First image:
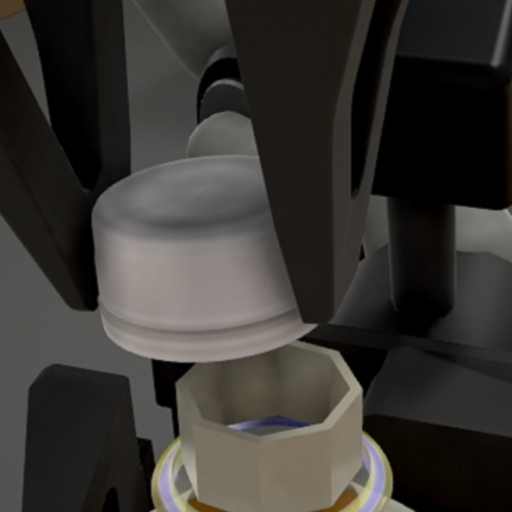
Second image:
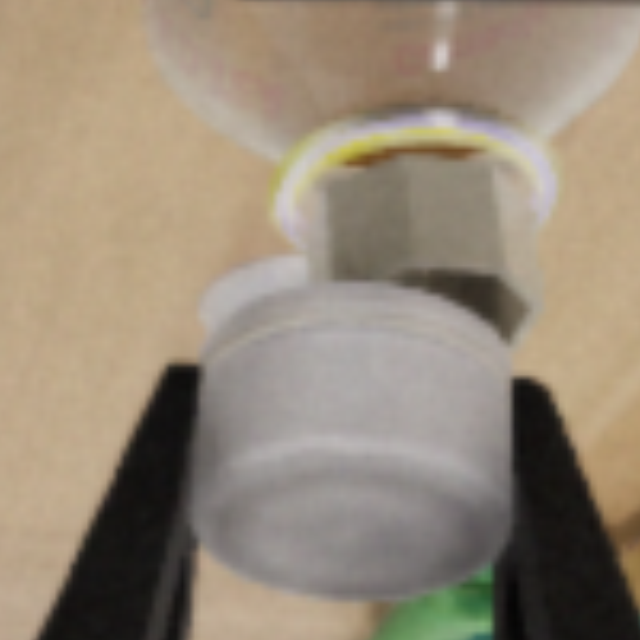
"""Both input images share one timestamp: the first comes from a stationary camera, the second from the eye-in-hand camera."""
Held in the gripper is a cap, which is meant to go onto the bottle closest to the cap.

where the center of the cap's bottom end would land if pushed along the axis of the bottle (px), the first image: [220, 358]
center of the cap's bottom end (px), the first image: [217, 306]
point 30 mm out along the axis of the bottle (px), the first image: [260, 176]
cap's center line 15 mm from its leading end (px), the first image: [204, 199]
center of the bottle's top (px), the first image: [268, 386]
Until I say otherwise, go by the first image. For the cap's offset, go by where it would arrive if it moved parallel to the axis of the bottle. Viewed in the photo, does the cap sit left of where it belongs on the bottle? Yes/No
Yes
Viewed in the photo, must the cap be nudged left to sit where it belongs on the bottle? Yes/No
No
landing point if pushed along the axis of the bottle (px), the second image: [351, 299]
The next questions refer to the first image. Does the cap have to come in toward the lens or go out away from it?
in
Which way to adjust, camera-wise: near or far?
Near.
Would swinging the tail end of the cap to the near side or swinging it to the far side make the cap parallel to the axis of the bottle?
near side
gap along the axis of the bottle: 8.1 mm
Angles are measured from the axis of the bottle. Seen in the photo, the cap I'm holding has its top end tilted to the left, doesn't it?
Yes
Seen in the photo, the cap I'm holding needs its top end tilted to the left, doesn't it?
No
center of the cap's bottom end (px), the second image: [355, 374]
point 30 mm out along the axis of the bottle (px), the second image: [457, 626]
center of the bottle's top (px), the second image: [427, 321]
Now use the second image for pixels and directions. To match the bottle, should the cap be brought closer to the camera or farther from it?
Farther
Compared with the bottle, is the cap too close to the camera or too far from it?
Too close
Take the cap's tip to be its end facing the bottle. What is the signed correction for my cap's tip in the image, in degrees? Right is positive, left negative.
-4°
